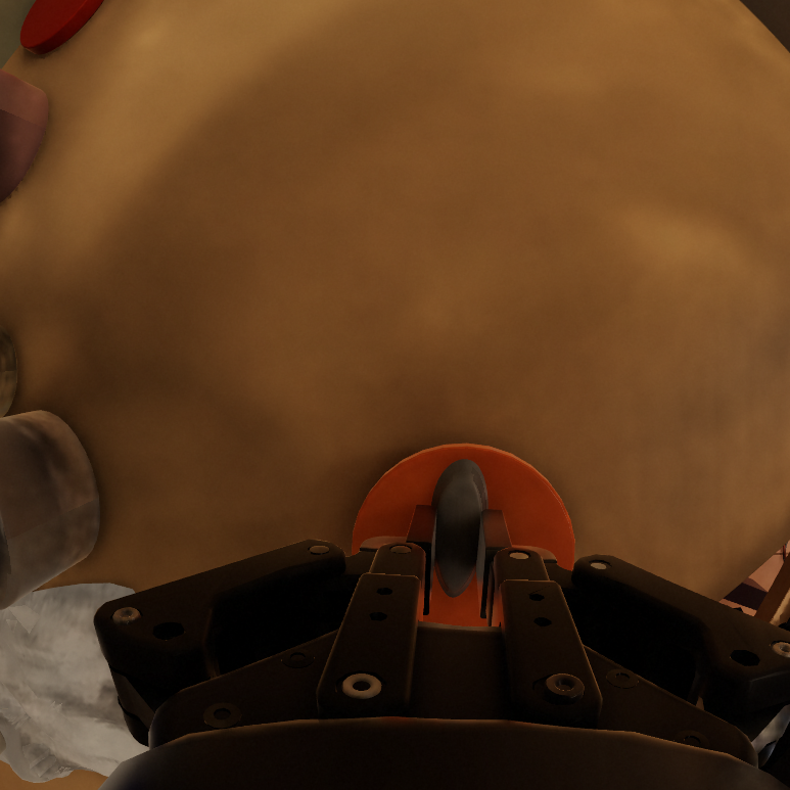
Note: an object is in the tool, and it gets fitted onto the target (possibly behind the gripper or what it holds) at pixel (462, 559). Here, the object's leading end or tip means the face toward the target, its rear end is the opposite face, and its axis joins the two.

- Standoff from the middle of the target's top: 0.9 mm
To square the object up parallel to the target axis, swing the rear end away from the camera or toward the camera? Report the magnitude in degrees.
Toward, 1°
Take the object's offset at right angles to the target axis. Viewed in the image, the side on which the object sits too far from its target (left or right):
Left
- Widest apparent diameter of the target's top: 225 px
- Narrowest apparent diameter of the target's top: 204 px
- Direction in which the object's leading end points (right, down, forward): [-0.02, -0.22, 0.97]
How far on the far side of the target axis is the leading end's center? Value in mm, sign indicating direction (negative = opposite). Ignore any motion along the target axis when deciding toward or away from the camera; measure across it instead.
-10.3
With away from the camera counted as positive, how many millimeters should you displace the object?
10.3 mm
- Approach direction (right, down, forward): [-0.01, -0.20, 0.98]
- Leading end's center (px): x=458, y=532
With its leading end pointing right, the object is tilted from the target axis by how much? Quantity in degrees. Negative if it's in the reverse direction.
-1
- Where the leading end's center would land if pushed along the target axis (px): x=458, y=531
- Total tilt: 1°
